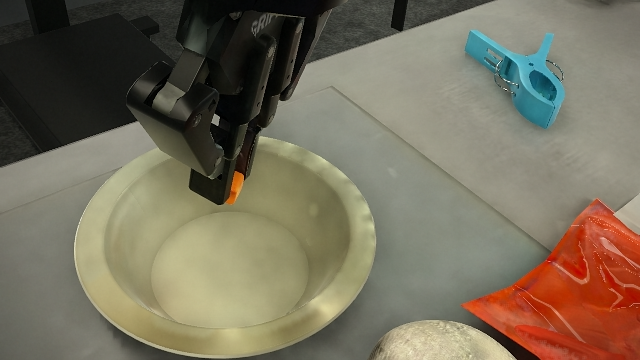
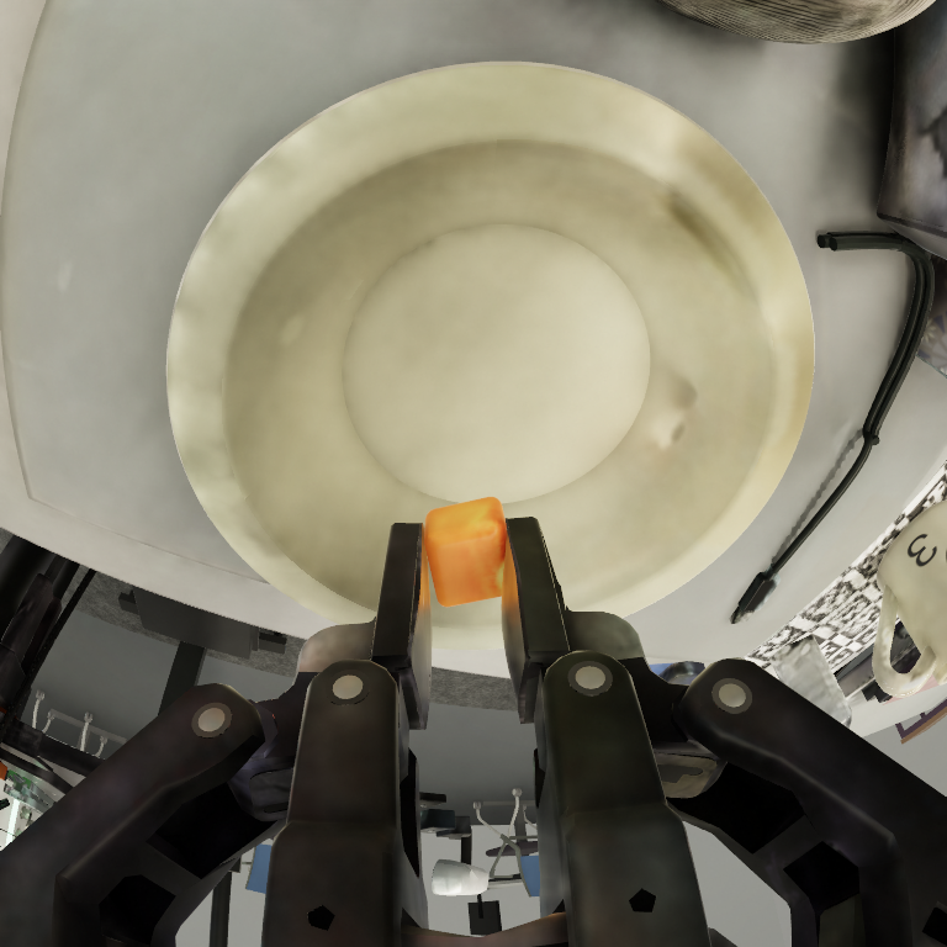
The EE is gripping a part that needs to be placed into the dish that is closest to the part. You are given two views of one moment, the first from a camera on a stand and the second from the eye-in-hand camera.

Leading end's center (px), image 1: (220, 191)
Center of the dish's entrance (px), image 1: (229, 225)
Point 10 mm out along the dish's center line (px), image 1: (229, 212)
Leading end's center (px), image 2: (468, 535)
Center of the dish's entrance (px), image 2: (519, 460)
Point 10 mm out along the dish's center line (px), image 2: (527, 489)
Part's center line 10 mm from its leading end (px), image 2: (470, 567)
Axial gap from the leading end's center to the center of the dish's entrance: 0.0089 m
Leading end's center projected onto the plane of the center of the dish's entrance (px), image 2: (465, 508)
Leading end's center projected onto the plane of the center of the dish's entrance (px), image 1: (221, 202)
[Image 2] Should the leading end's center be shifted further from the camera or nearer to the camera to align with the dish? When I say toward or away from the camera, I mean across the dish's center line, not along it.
Nearer
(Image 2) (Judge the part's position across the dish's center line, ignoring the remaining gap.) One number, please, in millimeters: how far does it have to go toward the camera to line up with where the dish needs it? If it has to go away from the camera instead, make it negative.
+11.3 mm
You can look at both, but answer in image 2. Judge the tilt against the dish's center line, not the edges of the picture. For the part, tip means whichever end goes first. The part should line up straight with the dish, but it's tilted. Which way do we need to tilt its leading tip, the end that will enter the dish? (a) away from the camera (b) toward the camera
b
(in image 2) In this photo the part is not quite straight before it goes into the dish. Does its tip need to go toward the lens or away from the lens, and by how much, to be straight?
Toward the lens, 5°
